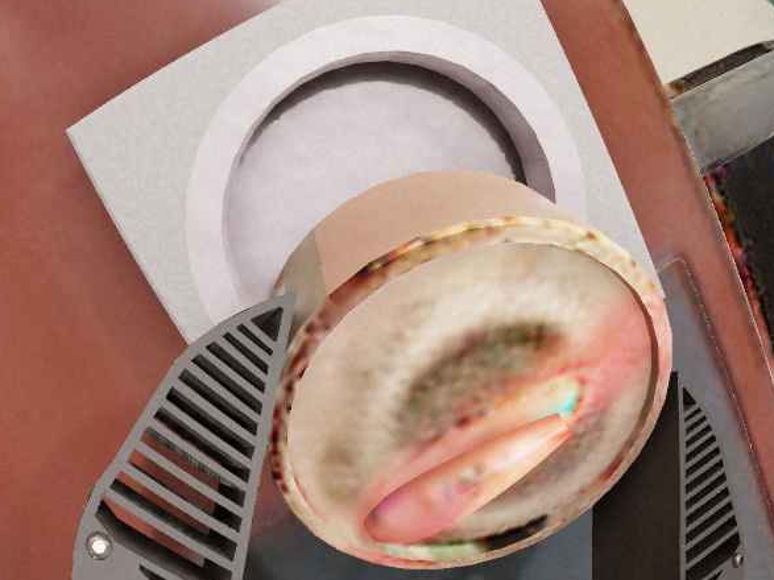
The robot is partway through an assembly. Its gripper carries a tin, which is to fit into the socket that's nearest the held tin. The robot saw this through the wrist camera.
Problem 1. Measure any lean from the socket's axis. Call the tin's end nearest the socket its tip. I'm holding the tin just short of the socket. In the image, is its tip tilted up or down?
Up

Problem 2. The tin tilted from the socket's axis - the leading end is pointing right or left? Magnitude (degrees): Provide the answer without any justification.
3° left

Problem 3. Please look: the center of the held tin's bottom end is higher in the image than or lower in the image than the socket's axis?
lower

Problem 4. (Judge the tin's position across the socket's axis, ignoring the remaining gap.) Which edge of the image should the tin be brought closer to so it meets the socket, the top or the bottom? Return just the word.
top

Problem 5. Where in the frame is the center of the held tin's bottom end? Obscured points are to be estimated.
(438, 338)

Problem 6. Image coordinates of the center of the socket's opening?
(396, 225)

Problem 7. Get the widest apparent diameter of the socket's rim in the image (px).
340

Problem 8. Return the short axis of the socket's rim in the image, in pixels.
330

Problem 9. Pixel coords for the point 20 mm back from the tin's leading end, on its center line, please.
(467, 389)

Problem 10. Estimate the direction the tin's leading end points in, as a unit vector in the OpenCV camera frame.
[-0.32, -0.39, 0.86]

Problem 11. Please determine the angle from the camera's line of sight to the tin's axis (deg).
35

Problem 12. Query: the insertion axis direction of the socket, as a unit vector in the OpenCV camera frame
[-0.28, -0.19, 0.94]

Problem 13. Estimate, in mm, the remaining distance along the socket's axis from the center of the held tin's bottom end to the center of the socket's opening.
Hard to tell from nearly end-on: about 1 to 16 mm. A look from the side would settle it.

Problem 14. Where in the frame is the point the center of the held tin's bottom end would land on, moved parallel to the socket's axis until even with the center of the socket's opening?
(429, 326)
